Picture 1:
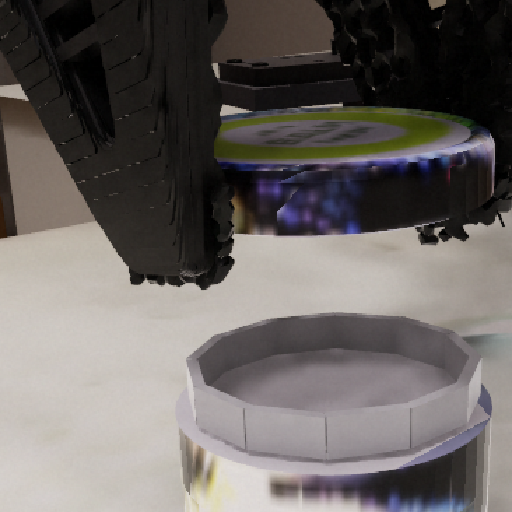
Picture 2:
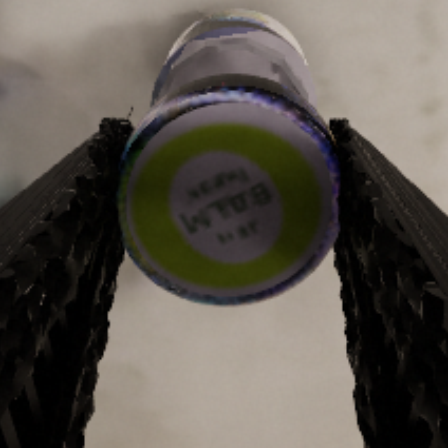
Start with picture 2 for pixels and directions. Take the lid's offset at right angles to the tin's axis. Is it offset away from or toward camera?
Away

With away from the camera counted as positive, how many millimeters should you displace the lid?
-2.5 mm
